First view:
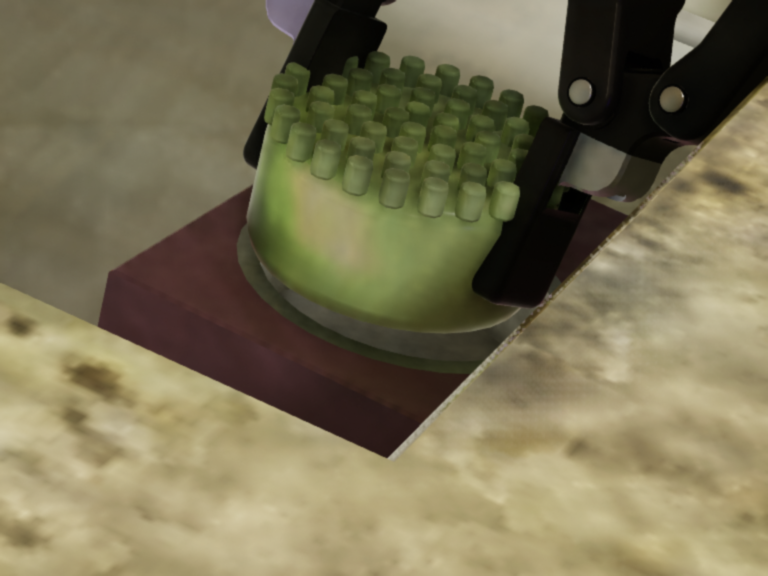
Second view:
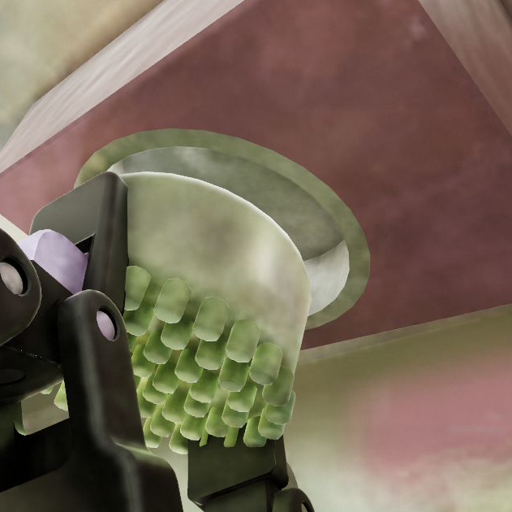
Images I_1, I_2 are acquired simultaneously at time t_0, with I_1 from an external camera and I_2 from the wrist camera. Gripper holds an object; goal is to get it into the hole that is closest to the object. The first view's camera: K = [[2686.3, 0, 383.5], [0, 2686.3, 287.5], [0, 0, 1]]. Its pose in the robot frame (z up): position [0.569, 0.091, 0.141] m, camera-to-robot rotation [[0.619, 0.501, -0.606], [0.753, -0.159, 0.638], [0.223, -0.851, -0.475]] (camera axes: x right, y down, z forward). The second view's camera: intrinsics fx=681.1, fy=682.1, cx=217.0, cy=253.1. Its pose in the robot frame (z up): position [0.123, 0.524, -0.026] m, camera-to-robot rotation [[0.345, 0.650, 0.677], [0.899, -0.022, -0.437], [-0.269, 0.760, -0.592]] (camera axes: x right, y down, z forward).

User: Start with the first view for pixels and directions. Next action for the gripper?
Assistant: Move the object 4.5 mm right and 4.4 mm to the far side. Then slide it straight in.
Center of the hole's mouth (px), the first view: (406, 278)
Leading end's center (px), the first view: (387, 266)
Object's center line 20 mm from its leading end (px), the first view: (408, 181)
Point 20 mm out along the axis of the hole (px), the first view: (428, 195)
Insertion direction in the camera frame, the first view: [-0.22, 0.85, 0.48]
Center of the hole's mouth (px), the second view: (216, 247)
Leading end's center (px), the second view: (187, 259)
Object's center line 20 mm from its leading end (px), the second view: (160, 328)
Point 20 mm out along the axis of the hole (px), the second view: (191, 316)
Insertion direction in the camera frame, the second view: [0.27, -0.76, 0.59]
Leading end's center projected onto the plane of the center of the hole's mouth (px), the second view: (192, 247)
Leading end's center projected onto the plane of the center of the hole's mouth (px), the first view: (382, 282)
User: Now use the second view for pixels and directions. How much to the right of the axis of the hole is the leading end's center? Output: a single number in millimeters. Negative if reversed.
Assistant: -5.4
